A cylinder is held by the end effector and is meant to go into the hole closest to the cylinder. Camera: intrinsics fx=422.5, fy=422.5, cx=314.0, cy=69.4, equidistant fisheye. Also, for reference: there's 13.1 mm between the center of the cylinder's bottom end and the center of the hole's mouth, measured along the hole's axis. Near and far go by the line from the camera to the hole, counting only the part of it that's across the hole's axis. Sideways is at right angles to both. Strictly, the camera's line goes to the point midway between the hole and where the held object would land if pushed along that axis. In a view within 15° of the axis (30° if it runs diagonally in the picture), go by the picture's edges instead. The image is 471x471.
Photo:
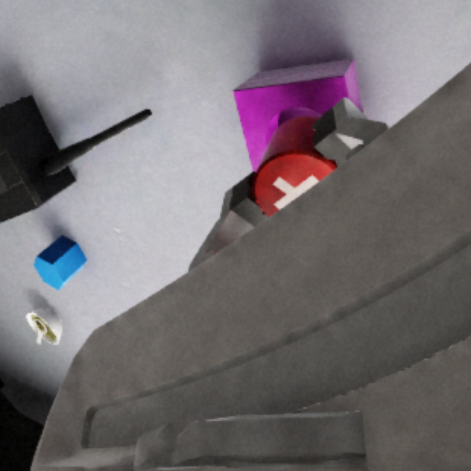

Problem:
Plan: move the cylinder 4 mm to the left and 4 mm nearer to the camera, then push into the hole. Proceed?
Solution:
No. That move goes the wrong way. Tilt the cylinder's back end 7° to the left, pivoting on its leading end. Shift the cylinder 4 mm to the left and 4 mm further from the camera. Then push it straight in.

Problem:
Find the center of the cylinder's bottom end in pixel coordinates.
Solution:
(308, 151)

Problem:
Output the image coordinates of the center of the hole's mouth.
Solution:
(301, 142)

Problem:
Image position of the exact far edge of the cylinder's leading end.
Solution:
(291, 181)

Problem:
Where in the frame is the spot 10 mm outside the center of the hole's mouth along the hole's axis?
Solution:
(295, 151)

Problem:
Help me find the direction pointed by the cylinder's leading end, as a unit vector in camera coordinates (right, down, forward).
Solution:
[0.09, -0.26, 0.96]

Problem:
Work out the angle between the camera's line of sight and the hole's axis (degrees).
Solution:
27

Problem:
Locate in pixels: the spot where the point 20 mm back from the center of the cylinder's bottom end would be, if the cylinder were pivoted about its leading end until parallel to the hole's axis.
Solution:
(295, 175)

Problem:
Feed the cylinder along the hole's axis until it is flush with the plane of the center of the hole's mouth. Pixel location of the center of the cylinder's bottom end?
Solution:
(315, 139)

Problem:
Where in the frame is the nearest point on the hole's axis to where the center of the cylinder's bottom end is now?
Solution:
(293, 155)
